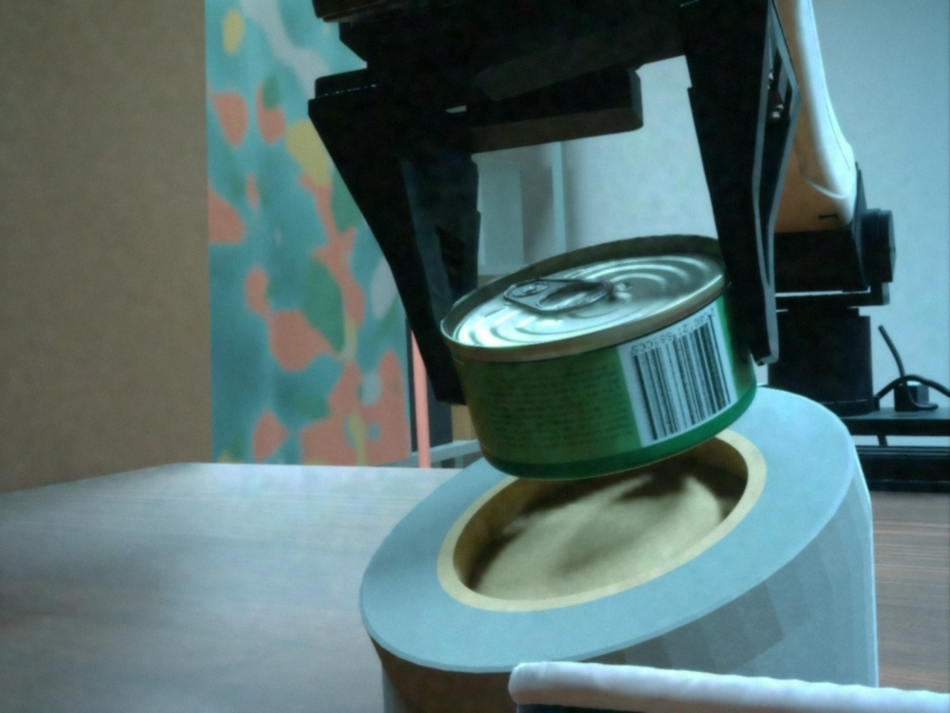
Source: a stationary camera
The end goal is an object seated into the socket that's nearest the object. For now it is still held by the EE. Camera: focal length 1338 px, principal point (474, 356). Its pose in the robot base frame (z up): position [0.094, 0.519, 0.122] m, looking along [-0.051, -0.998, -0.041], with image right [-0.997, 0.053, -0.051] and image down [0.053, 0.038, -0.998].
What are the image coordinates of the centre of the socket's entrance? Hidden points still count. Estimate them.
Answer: (596, 508)
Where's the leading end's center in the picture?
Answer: (617, 417)
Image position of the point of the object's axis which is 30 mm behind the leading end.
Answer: (589, 309)
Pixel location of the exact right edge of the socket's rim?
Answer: (744, 453)
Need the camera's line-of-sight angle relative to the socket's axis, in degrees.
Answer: 64°
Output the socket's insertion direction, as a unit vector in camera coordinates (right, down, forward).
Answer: [0.35, 0.88, 0.31]
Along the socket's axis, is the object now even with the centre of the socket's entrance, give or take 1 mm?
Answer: no
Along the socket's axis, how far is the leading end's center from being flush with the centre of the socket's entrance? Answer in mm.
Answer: 14.7 mm
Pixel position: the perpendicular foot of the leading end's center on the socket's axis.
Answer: (577, 457)
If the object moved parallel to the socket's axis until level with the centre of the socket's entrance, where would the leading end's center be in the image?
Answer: (635, 466)
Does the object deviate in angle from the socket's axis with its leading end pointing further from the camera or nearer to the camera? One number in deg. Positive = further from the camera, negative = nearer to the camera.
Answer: -1
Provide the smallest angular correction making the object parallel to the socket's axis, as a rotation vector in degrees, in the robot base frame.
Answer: [-1, 5, -1]
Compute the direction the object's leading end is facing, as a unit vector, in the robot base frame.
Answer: [-0.24, -0.26, -0.94]
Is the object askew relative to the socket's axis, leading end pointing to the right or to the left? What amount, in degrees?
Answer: left, 5°
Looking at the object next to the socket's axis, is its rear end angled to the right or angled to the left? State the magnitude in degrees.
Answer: right, 5°
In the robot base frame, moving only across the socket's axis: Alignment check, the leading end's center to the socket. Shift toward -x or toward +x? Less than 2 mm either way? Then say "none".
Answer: +x
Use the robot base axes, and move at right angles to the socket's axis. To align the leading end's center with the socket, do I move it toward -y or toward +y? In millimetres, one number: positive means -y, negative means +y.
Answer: -13.5
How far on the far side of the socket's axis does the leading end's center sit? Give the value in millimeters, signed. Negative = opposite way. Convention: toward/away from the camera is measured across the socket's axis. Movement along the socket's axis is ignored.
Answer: 15.4
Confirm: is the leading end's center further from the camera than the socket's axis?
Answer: yes
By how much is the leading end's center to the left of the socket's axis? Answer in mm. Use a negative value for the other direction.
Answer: -13.0
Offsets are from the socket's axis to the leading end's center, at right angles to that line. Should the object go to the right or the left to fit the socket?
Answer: It should go to the left.
